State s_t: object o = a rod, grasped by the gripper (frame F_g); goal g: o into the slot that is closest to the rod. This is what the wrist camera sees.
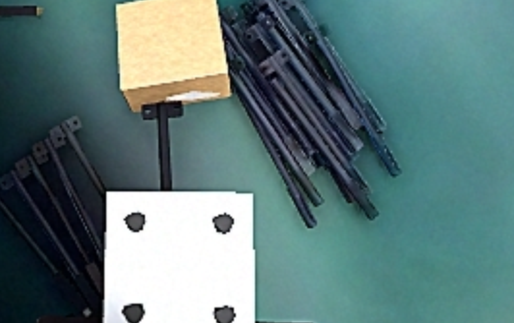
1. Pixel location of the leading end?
[161, 102]

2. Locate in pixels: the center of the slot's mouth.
[192, 95]

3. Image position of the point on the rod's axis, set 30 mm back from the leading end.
[165, 165]

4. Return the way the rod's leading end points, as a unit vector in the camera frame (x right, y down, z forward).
[-0.02, -0.88, 0.48]

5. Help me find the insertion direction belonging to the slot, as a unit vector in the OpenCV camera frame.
[-0.06, -0.88, 0.46]

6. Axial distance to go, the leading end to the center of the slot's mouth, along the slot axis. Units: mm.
1.2 mm

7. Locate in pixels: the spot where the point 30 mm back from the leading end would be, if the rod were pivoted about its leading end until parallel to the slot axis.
[167, 165]

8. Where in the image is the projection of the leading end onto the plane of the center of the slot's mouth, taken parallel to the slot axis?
[161, 100]
